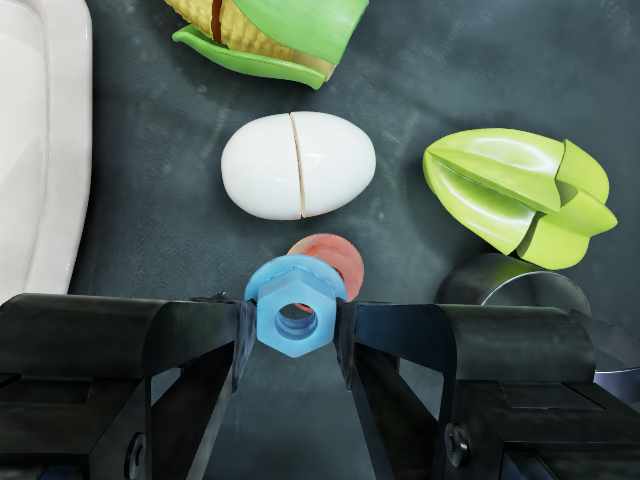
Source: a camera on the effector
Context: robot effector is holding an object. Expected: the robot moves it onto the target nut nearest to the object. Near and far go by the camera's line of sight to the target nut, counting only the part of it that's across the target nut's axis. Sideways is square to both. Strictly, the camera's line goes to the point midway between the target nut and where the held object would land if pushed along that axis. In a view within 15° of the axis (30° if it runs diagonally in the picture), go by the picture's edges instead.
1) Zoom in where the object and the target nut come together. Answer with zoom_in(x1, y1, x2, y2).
zoom_in(200, 220, 400, 420)
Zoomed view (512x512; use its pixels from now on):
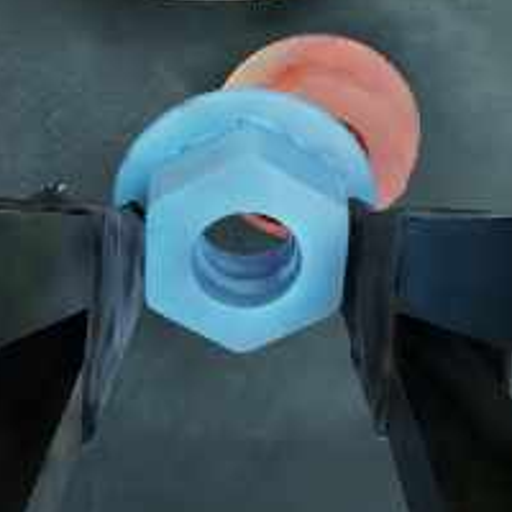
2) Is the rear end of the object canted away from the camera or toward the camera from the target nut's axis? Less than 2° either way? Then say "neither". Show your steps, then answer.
Leading end at (246,206)
10 mm back along its center line: (246,247)
If it were straight, that would be at (253,234)
The difference has a component of 9.6 px away from the camera
At about 7.73 px/mm, that's 9.6 / 7.73 = 1.2 mm
Its rear end leans asin(1.2 / 10) = 7° that way, so its leading end points toward the camera
Final answer: away
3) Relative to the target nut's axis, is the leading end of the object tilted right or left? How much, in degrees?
right, 7°
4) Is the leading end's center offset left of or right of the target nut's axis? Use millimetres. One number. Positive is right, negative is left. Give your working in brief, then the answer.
Leading end at (246,206), target nut at (327,161)
Gap along the axis ≈ 16.6 mm
Pushed straight on, it lands at (237,167)
Its miss has a component of 86.2 px left
Scale that way ≈ 6.75 px/mm
Offset = 86.2 / 6.75 = 12.8 mm
Final answer: -12.8
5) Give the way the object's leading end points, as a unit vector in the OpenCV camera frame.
[-0.06, -0.35, 0.94]
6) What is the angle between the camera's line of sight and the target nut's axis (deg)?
20°
